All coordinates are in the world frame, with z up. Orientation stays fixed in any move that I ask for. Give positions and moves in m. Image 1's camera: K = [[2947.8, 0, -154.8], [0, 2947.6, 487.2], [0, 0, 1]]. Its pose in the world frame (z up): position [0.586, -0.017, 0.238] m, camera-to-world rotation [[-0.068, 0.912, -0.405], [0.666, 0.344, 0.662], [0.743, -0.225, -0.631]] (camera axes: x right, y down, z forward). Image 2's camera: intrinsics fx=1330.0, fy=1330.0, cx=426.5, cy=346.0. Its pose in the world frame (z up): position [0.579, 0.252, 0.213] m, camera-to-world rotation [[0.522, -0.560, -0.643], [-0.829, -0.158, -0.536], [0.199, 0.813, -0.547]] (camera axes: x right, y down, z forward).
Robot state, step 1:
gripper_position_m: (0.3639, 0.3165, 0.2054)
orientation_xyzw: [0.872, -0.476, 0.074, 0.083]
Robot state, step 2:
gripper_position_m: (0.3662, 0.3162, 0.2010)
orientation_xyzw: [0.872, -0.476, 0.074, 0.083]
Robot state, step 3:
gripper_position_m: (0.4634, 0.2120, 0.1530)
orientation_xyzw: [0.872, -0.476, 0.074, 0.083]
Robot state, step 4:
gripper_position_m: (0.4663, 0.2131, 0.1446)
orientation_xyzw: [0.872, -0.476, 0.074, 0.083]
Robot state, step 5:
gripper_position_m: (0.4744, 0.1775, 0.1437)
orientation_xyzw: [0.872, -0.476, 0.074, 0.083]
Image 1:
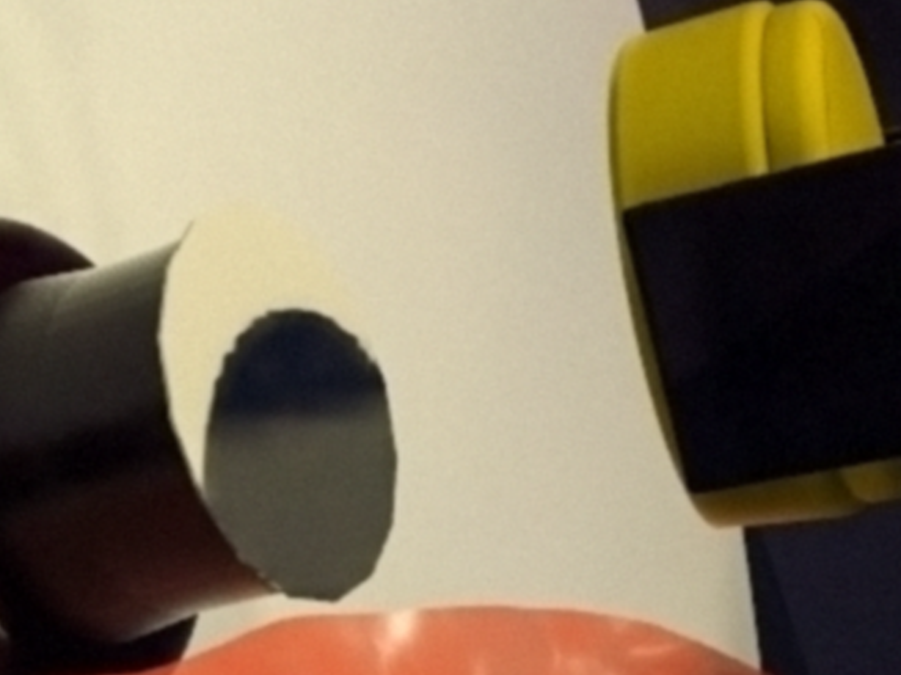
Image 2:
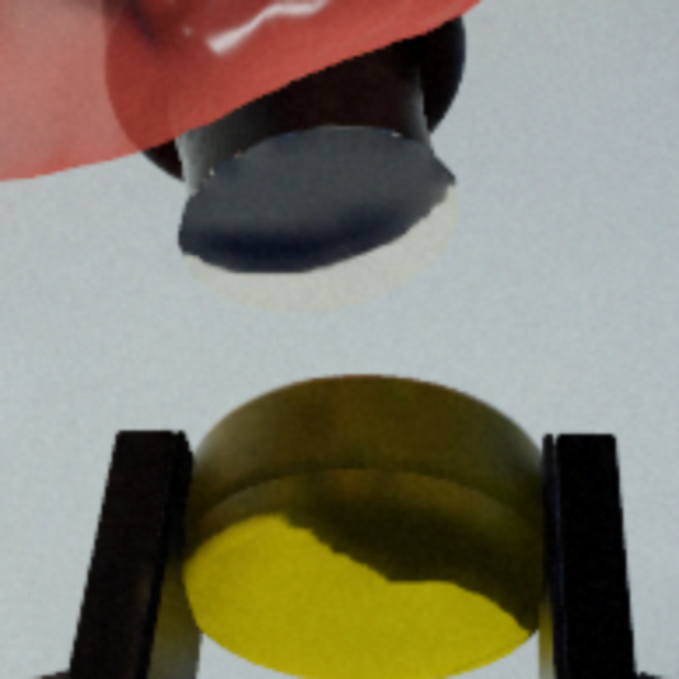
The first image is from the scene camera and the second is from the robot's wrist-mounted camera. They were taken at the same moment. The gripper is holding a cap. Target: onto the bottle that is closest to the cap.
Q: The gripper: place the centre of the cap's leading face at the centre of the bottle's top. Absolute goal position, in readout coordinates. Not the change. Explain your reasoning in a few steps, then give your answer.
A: Now at (0.4744, 0.1775, 0.1437)
Move by (0.0004, -0.0002, -0.0371)
x: 0.4744 + 0.0004 = 0.4748
y: 0.1775 - 0.0002 = 0.1773
z: 0.1437 - 0.0371 = 0.1066
Final answer: (0.4748, 0.1773, 0.1066)
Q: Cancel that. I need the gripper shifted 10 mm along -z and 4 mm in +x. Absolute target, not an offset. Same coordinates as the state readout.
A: (0.4784, 0.1775, 0.1337)
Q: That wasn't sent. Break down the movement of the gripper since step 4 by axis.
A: (0.0081, -0.0356, -0.0009)
